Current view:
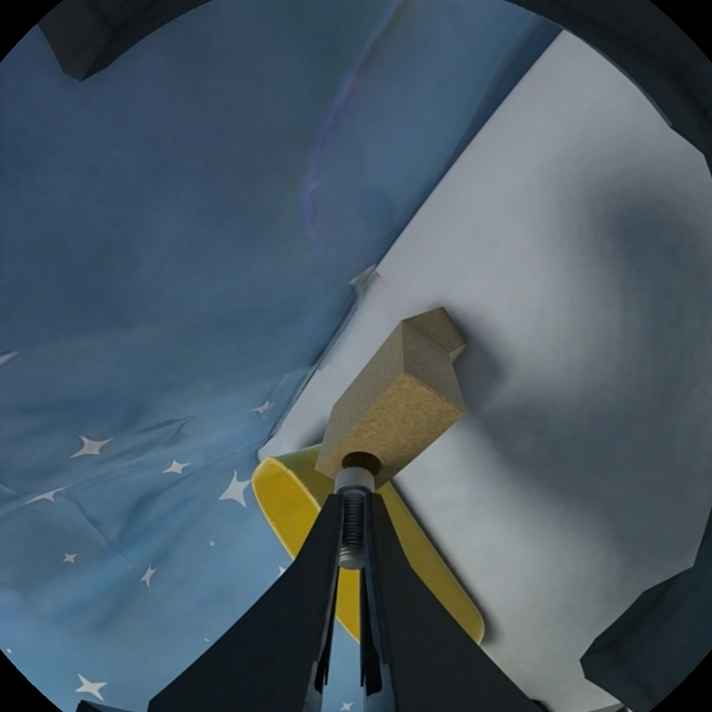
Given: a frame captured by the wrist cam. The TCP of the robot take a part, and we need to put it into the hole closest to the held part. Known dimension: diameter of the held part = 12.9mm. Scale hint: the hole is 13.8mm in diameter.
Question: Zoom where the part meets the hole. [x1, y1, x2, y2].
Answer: [250, 390, 420, 560]
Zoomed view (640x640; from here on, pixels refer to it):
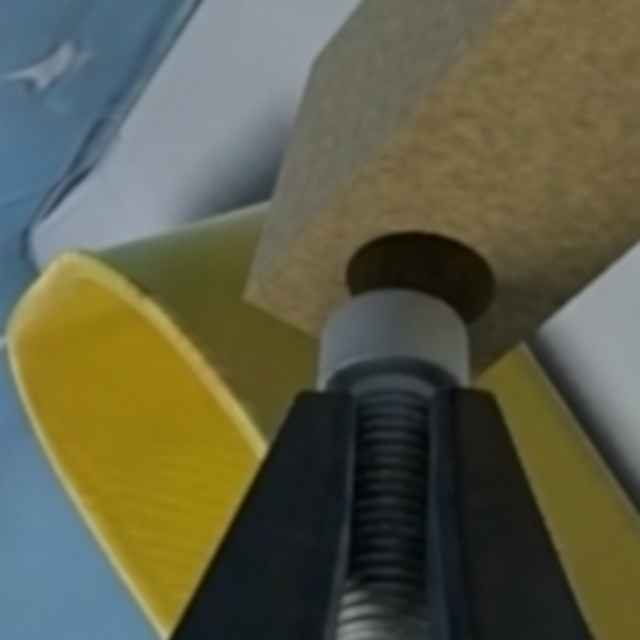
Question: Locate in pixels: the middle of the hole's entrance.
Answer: [420, 284]
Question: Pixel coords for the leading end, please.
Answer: [394, 333]
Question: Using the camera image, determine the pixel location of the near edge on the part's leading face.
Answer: [401, 285]
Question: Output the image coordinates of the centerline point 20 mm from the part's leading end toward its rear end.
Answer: [388, 517]
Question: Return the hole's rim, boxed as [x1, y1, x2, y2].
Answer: [344, 230, 496, 333]
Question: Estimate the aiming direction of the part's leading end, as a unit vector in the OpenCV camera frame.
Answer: [0.02, -0.46, 0.89]
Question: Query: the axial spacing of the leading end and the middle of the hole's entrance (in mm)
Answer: 3.8
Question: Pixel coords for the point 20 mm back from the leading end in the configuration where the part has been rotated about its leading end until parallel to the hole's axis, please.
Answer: [365, 516]
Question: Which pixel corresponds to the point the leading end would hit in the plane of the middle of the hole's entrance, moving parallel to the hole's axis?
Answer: [399, 302]
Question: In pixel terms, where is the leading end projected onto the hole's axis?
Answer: [416, 314]
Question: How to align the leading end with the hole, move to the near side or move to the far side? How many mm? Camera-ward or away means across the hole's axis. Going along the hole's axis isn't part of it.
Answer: 3.0 mm to the near side
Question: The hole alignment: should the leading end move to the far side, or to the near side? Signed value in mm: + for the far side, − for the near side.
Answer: -3.0
